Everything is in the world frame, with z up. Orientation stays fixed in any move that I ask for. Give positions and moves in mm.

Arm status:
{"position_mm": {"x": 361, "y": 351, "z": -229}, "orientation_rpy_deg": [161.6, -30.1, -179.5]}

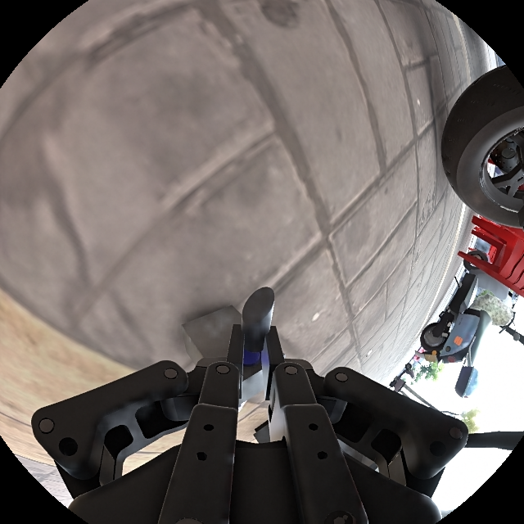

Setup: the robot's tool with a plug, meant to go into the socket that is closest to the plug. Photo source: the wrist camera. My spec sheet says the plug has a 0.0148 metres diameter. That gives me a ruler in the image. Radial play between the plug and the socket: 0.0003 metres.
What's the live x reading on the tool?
361
